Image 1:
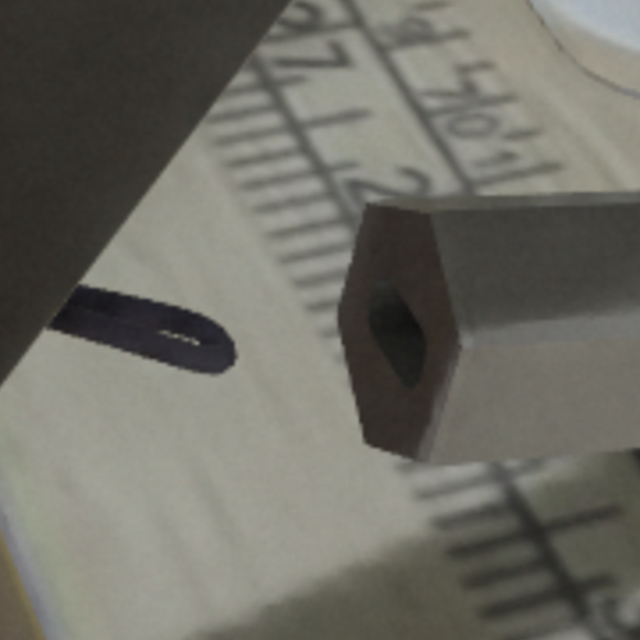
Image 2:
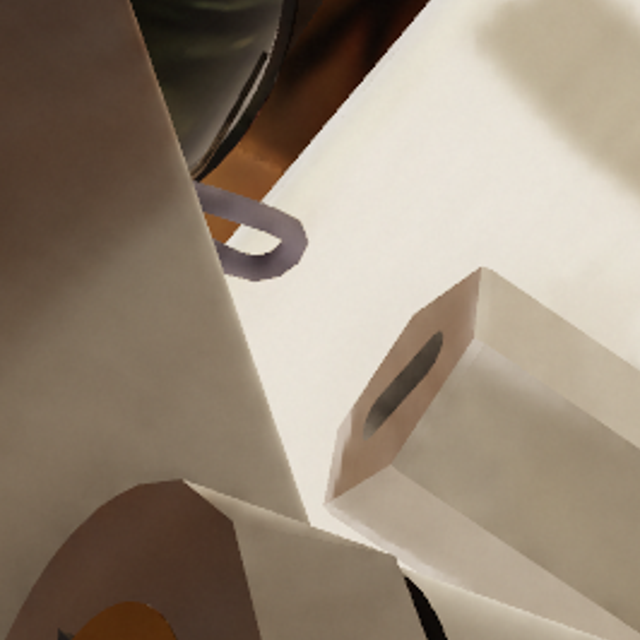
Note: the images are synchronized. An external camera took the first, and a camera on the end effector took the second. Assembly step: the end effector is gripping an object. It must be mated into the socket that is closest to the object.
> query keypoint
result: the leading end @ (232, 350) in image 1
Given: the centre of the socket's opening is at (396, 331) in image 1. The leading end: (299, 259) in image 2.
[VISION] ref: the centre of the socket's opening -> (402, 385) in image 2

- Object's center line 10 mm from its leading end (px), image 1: (78, 309)
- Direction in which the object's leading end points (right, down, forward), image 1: [0.65, 0.26, 0.71]
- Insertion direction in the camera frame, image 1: [0.82, -0.02, 0.57]
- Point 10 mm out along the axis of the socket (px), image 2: (252, 284)
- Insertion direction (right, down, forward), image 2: [0.82, 0.56, 0.11]
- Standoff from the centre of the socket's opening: 8.5 mm
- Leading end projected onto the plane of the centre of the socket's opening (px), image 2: (424, 344)
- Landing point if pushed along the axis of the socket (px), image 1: (375, 341)
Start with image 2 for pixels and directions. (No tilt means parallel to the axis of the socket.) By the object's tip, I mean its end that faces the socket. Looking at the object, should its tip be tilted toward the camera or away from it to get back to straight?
toward
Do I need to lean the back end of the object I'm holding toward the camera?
No.
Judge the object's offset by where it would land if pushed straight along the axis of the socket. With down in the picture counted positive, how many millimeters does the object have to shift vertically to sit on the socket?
2.5 mm
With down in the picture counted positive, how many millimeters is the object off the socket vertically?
-2.5 mm
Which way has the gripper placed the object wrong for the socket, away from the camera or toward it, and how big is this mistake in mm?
Away from the camera, 1.0 mm.
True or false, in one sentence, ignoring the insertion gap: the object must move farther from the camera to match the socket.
False, it must not move farther from the camera.
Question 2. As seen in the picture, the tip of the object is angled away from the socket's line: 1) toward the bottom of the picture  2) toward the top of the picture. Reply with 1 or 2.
2
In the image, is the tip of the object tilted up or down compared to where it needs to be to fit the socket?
up
